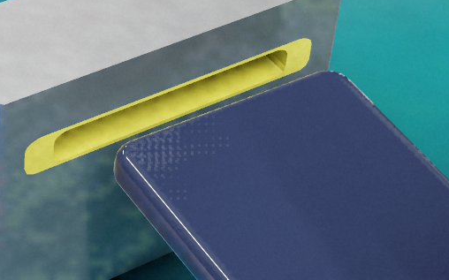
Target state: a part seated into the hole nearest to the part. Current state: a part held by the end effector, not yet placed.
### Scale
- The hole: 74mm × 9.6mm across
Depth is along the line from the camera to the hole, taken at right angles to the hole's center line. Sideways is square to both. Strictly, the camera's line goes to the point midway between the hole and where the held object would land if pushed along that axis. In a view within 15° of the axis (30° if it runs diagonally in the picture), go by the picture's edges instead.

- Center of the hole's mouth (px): (175, 102)
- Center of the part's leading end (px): (224, 113)
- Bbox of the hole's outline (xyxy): [53, 49, 285, 160]
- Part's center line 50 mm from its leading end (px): (338, 239)
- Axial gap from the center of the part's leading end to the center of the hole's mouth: 12 mm
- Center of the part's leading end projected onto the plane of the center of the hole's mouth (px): (198, 88)
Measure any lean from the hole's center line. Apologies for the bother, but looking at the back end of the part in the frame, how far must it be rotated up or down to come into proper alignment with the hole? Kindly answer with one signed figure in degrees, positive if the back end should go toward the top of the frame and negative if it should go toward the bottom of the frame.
+3°
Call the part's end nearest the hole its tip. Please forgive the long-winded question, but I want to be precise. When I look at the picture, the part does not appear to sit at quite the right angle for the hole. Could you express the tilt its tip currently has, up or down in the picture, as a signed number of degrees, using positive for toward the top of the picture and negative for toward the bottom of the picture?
+3°
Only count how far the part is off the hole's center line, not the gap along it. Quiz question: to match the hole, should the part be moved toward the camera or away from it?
Toward it
